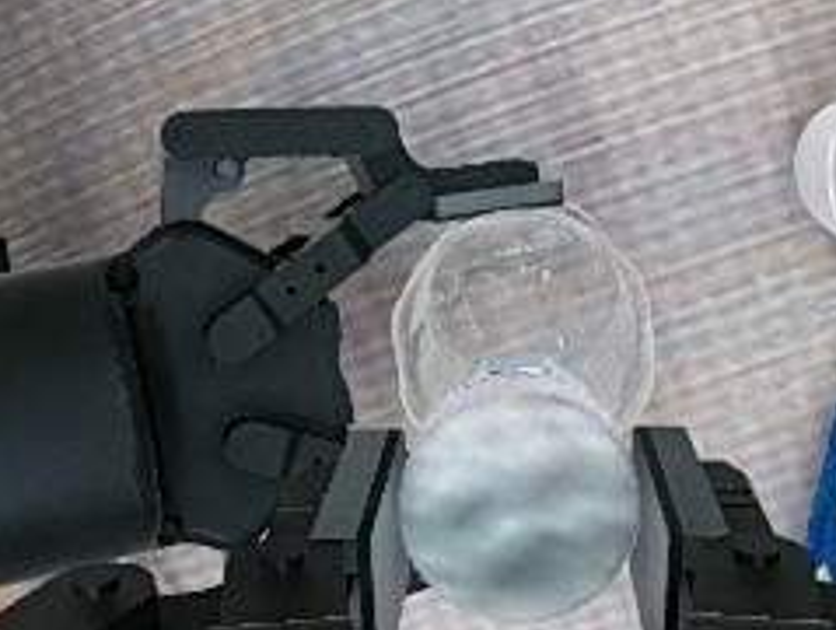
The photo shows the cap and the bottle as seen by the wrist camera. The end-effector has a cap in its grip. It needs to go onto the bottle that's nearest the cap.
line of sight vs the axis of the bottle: 15°

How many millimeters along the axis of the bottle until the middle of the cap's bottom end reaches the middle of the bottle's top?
Hard to tell when looking along the axis: roughly 28 to 49 mm. A look from the side would help.
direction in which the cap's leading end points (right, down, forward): [0.04, -0.25, 0.97]

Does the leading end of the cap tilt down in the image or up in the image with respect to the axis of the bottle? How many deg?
down, 1°

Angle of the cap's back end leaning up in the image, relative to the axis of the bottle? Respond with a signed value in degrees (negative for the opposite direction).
+1
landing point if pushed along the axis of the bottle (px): x=521, y=424
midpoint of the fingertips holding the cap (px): x=519, y=512
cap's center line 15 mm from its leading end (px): x=519, y=510
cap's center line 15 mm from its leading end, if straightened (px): x=517, y=513

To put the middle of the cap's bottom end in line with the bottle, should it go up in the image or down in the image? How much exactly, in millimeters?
down, 2.8 mm
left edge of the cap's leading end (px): x=408, y=478
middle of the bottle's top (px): x=521, y=440
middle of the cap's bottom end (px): x=519, y=480
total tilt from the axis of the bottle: 1°
